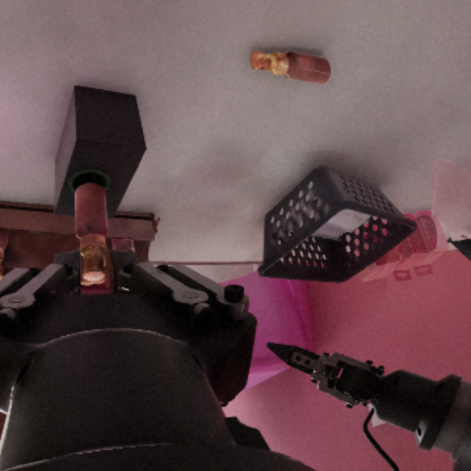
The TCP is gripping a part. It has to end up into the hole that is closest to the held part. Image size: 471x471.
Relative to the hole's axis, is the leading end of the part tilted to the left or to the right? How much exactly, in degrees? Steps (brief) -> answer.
Leading end at (89, 190)
50 mm back along its center line: (94, 263)
If it were straight, that would be at (94, 261)
The difference has a component of 0.1 px to the right
At about 1.81 px/mm, that's 0.1 / 1.81 = 0.1 mm
Its tail end leans asin(0.1 / 50) = 0° that way
Answer: 0 deg
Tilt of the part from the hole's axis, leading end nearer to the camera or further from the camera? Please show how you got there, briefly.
If it were straight, the part would be seen about 52° from end-on
It's seen about 54° from end-on
Its tail end leans 54 - 52 = 2° further from the camera, so its leading end points nearer to the camera
Answer: Nearer
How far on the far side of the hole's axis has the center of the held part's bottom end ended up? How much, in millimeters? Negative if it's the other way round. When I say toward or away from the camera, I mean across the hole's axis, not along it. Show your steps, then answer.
Leading end at (89, 190), hole at (89, 183)
Gap along the axis ≈ 7.3 mm
Pushed straight in, it lands at (89, 181)
Its miss has a component of 2.0 px nearer to the camera
Scale that way ≈ 1.0 px/mm
Offset = 2.0 / 1.0 = 2.0 mm
Answer: -2.0
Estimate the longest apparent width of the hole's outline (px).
34 px
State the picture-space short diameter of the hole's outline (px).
22 px
